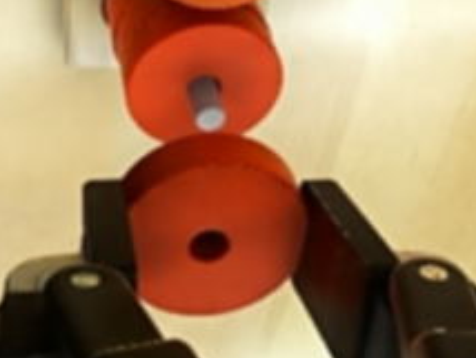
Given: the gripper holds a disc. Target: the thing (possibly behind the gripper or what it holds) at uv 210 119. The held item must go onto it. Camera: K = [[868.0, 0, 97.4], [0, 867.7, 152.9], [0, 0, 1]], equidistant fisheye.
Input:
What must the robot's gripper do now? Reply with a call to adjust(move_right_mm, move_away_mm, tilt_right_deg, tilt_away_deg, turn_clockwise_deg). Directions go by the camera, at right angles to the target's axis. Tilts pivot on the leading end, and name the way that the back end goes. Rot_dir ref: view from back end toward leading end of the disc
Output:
adjust(6.2, 5.1, 0, 10, 0)
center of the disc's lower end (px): [204, 211]
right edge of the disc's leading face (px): [297, 186]
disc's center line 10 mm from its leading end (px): [212, 245]
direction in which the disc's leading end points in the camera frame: [-0.05, -0.56, 0.83]
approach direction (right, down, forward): [-0.10, -0.69, 0.72]
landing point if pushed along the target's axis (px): [179, 110]
